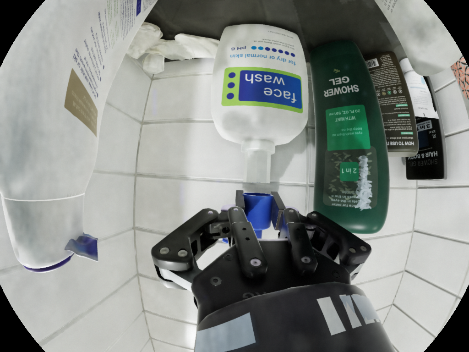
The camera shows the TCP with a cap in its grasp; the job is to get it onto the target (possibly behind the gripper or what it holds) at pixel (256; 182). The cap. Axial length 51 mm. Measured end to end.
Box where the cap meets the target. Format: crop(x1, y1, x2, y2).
crop(200, 170, 300, 270)
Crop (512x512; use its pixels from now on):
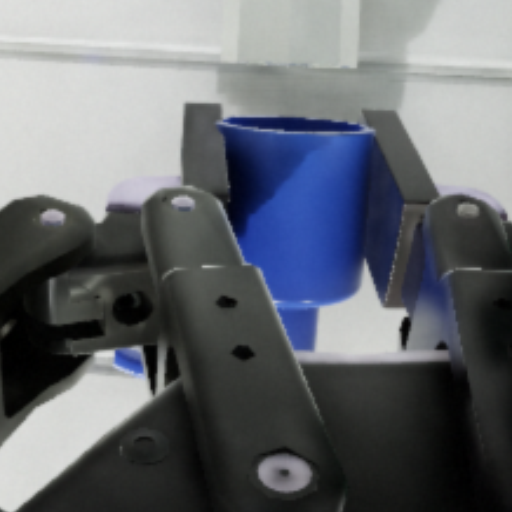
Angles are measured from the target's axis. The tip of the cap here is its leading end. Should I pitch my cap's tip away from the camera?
Yes.
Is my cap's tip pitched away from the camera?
No.
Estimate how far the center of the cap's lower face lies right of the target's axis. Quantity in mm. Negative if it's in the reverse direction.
+1.7
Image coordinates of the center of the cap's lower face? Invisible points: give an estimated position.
(294, 124)
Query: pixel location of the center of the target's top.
(288, 64)
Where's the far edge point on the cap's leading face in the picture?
(294, 116)
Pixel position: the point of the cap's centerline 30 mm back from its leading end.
(284, 281)
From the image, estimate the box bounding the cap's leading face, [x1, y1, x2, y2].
[213, 115, 375, 134]
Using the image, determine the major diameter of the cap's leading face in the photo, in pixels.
162 px
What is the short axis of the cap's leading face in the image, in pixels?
17 px
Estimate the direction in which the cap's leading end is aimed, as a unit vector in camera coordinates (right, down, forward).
[0.05, -1.00, 0.00]
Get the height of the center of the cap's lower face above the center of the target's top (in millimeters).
10.8 mm
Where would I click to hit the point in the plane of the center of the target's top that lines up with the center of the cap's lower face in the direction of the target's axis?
(297, 65)
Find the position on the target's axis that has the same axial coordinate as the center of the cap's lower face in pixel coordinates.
(285, 123)
